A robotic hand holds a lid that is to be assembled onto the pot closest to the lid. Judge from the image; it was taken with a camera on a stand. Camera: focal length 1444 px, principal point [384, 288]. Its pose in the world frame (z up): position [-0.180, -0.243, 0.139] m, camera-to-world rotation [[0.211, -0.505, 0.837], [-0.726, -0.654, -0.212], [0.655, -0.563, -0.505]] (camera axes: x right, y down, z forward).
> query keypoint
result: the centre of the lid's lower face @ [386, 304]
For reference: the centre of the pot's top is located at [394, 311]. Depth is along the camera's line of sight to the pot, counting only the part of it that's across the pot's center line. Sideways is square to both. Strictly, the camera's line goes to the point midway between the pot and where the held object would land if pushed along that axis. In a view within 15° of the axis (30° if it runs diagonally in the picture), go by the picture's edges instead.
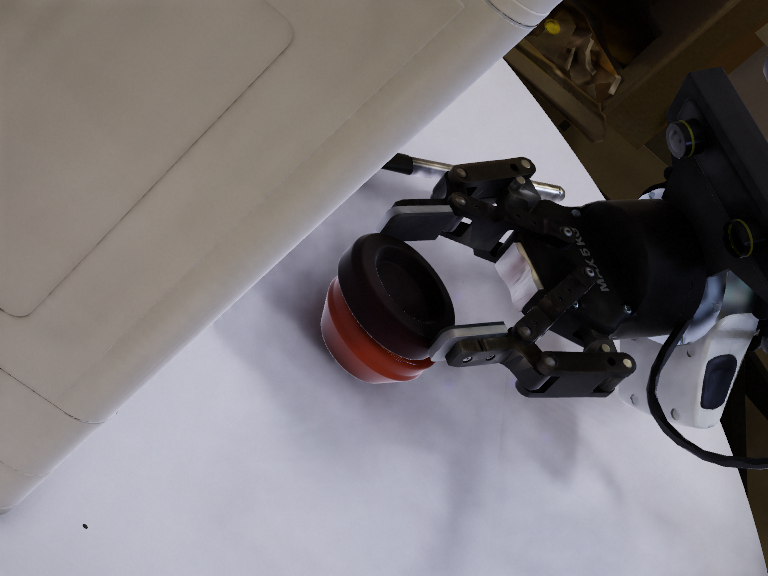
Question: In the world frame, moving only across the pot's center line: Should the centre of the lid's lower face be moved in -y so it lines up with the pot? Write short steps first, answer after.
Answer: Move down in the image ≈ 5.3 mm, along [-0.26, -0.97, 0.00]
Move away from the camera ≈ 10.6 mm, along [0.97, -0.26, 0.00]
y: 5.3 × -0.97 + 10.6 × -0.26 = -7.9 mm
=> Yes
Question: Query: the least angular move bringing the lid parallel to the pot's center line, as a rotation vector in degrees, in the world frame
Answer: [-1, 0, 0]
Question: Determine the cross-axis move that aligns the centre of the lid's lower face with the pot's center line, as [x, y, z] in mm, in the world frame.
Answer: [8.9, -7.9, 0.0]
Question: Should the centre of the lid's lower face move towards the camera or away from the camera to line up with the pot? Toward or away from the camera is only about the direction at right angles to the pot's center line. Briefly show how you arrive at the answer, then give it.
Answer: Leading end at [386, 304], pot at [394, 311]
Gap along the axis ≈ 5.9 mm
Pushed straight on, it lands at [379, 310]
Its miss has a component of 11.0 px towards the camera
Scale that way ≈ 1.04 px/mm
Offset = 11.0 / 1.04 = 10.6 mm
=> Away
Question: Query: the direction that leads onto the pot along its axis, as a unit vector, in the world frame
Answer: [0.00, 0.00, -1.00]
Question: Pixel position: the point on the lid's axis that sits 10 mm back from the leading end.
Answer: [400, 292]
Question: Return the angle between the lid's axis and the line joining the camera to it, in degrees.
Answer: 60°
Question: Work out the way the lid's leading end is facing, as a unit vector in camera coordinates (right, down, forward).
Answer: [-0.67, 0.55, 0.50]
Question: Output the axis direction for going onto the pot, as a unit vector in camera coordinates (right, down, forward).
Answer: [-0.65, 0.56, 0.50]
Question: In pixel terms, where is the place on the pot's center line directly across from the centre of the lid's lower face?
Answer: [402, 305]
